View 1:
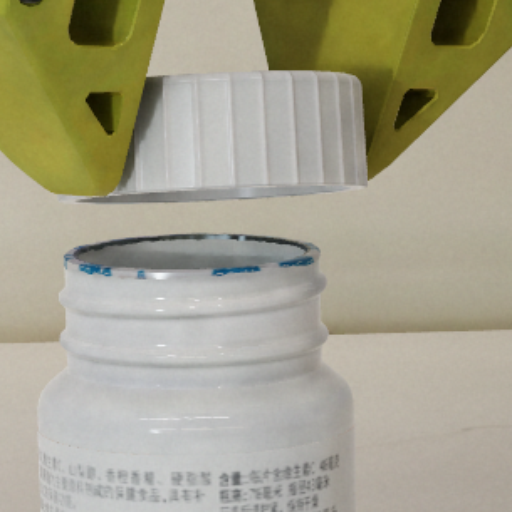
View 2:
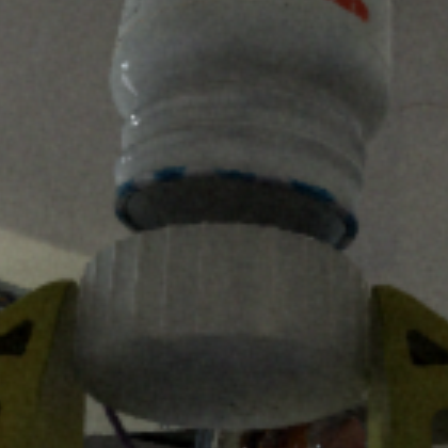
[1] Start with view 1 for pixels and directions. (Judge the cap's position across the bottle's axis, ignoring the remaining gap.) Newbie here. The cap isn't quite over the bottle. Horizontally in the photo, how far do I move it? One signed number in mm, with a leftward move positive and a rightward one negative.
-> +3.0 mm
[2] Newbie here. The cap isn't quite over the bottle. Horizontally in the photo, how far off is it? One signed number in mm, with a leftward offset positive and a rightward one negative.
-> -3.0 mm
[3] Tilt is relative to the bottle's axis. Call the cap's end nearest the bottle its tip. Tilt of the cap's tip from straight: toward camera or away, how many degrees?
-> Toward, 10.1°
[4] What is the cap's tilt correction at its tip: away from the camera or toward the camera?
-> The tip needs 10.1° away from the camera.
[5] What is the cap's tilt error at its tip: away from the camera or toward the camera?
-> The tip is off by 10.1° toward the camera.
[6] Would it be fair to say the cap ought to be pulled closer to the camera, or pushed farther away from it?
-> pushed
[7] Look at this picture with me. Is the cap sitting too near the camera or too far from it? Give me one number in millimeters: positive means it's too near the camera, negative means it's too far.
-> +5.1 mm
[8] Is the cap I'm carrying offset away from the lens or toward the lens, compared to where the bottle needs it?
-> It's offset toward the lens.
